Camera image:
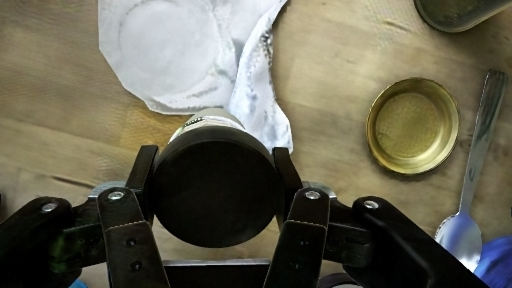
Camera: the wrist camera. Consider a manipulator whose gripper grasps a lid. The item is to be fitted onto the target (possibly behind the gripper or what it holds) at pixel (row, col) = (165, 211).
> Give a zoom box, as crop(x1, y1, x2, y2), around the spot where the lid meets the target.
crop(100, 98, 290, 288)
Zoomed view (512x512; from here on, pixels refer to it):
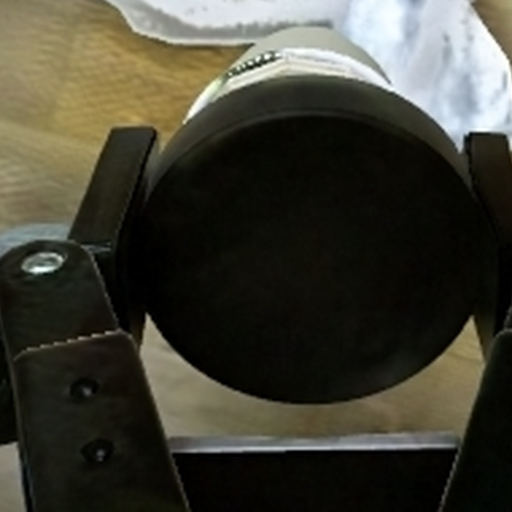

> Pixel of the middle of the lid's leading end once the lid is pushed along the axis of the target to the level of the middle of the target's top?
(312, 184)

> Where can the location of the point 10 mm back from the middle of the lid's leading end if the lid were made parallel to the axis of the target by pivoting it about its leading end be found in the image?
(313, 238)

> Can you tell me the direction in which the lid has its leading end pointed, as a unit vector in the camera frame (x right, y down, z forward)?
[-0.09, -0.43, 0.90]

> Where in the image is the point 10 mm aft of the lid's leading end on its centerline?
(313, 257)

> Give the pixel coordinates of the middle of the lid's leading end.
(312, 222)

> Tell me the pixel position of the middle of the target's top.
(301, 183)

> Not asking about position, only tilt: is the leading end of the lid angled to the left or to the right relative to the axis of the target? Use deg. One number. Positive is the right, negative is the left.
0

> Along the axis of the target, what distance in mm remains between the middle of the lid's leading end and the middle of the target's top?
Can't tell exactly when looking along the axis: probably 20 to 41 mm. A look from the side would help.

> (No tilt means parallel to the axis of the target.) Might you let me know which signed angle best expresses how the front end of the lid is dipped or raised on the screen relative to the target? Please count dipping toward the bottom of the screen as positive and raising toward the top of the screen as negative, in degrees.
-17°
